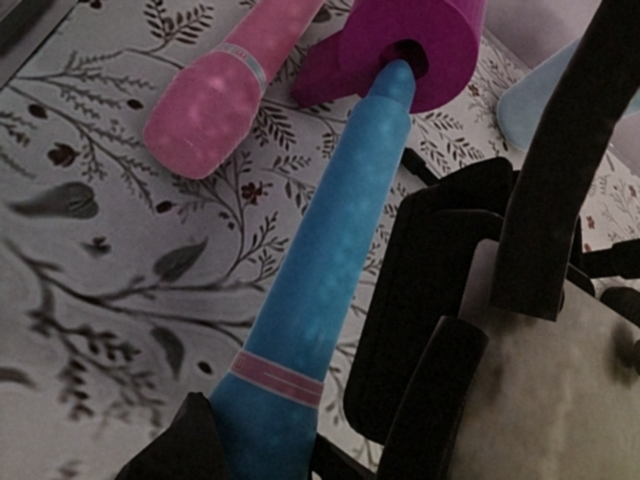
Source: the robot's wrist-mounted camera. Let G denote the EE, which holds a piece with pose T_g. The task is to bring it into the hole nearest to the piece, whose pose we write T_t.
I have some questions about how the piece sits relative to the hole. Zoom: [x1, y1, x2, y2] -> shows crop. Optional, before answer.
[340, 0, 530, 190]
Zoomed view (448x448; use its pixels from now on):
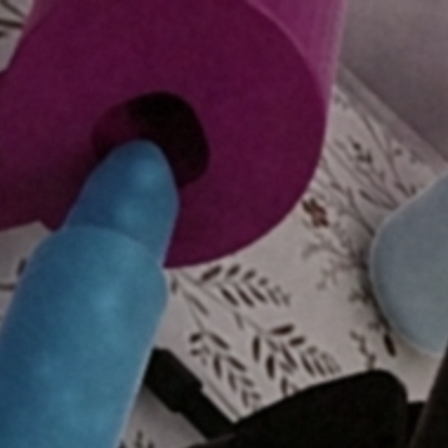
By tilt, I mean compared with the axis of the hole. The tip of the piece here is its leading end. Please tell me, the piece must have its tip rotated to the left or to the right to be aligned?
To the left.
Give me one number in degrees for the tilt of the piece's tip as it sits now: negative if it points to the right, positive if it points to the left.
-4.4°
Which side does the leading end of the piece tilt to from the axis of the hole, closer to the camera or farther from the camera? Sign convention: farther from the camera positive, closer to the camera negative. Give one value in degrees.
-1.6
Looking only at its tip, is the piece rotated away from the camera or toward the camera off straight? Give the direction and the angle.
Toward the camera, 1.6°
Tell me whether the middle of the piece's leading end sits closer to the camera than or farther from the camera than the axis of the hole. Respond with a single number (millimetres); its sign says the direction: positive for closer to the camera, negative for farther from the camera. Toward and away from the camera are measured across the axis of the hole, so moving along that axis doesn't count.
-2.9
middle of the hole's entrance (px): (149, 148)
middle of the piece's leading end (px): (142, 171)
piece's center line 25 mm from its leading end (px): (111, 247)
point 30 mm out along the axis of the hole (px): (123, 239)
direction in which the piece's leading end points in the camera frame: [0.36, -0.86, 0.35]
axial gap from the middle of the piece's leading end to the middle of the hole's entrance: 4.5 mm
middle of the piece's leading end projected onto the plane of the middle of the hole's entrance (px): (146, 158)
